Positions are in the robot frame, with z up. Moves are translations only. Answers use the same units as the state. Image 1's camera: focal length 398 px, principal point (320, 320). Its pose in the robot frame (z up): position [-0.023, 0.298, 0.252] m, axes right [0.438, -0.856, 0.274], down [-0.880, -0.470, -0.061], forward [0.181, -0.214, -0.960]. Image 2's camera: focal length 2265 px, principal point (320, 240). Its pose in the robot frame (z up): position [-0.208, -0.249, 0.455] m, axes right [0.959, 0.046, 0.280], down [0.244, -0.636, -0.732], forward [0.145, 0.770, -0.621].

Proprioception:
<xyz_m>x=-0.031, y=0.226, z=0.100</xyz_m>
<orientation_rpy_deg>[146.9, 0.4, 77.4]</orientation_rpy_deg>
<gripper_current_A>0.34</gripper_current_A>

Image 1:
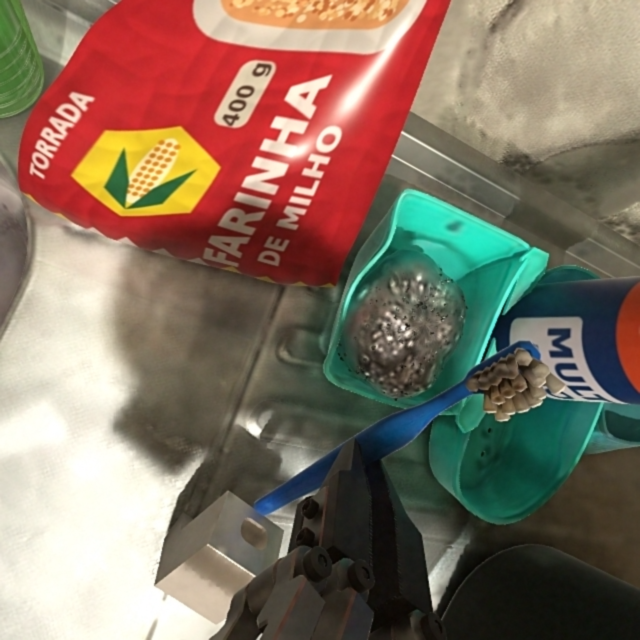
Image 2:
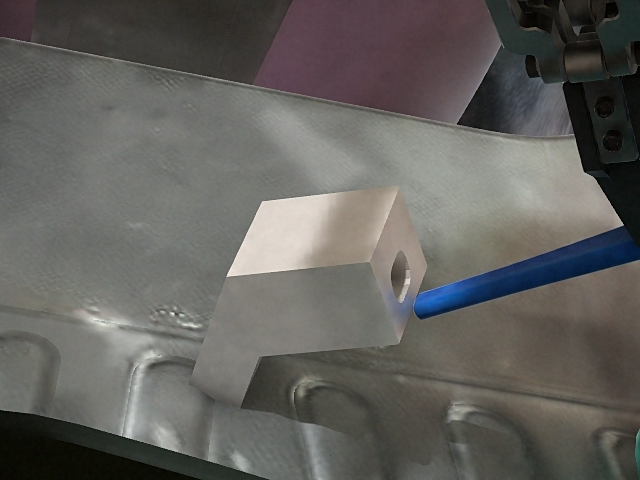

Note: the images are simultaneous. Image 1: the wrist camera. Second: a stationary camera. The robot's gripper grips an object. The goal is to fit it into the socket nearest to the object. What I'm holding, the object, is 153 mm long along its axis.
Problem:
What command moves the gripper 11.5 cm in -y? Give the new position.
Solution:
x=-0.031, y=0.111, z=0.100
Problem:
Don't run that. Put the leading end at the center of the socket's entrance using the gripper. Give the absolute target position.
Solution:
x=-0.039, y=0.226, z=0.110
